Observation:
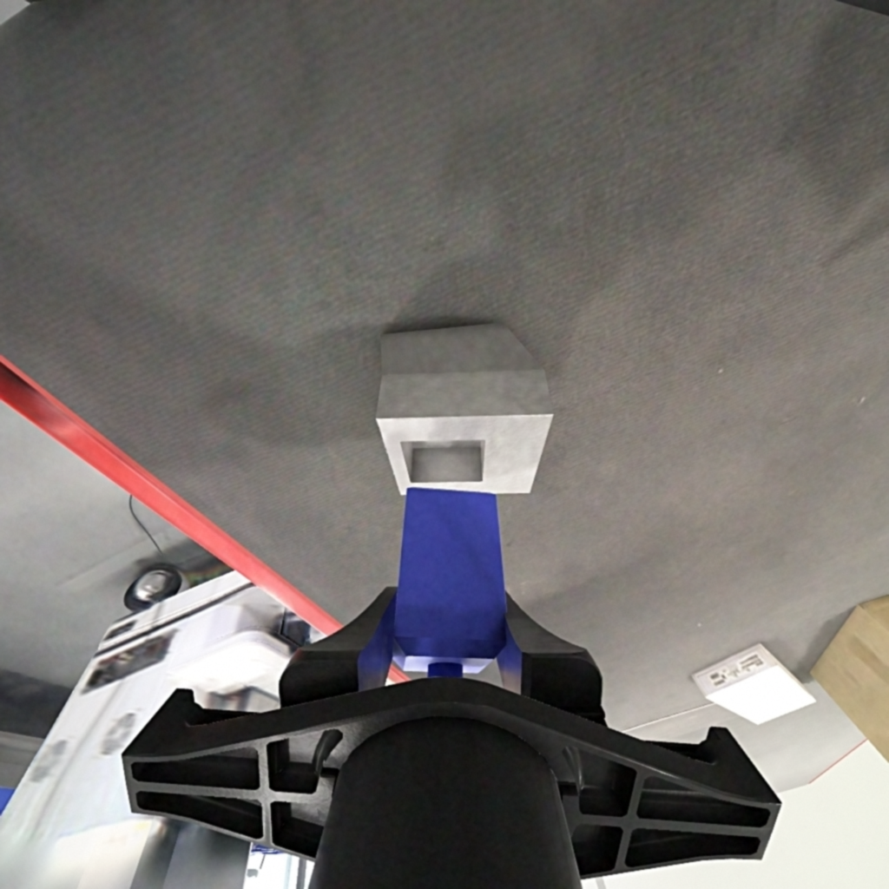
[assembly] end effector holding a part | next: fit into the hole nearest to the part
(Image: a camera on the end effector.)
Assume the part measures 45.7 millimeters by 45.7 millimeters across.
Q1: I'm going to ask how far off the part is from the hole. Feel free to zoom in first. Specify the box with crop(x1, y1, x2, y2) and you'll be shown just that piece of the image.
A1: crop(240, 370, 650, 780)
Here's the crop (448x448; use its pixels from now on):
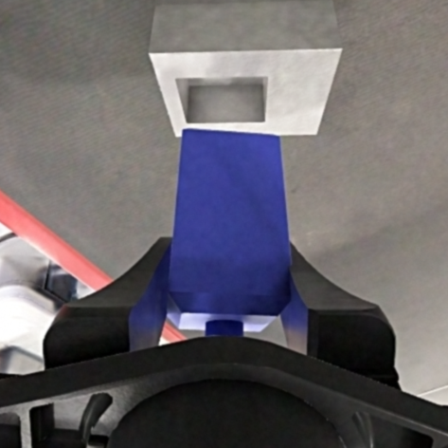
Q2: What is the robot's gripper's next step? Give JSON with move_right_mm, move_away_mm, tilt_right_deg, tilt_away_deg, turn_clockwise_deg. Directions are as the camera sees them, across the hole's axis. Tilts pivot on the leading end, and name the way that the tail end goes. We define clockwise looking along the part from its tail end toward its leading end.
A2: {"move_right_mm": -1.4, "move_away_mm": 1.5, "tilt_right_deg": 0, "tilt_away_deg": 5, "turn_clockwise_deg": -10}
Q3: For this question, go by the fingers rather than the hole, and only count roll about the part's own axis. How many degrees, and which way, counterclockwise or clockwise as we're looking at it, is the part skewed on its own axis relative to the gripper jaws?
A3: 8 degrees clockwise
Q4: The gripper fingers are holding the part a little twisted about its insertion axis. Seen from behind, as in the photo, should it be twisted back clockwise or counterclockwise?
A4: Counterclockwise
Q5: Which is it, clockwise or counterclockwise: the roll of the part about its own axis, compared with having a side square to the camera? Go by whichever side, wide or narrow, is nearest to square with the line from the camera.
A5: clockwise
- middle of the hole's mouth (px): (223, 102)
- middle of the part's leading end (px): (225, 153)
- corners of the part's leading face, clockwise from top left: (183, 125), (278, 132), (260, 176), (180, 170)
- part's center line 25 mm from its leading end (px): (225, 200)
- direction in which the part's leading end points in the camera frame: [0.01, -0.77, 0.64]
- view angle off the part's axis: 60 degrees
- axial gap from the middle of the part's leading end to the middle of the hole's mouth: 31.4 mm
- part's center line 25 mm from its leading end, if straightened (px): (225, 202)
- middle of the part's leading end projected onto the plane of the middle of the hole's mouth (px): (226, 100)
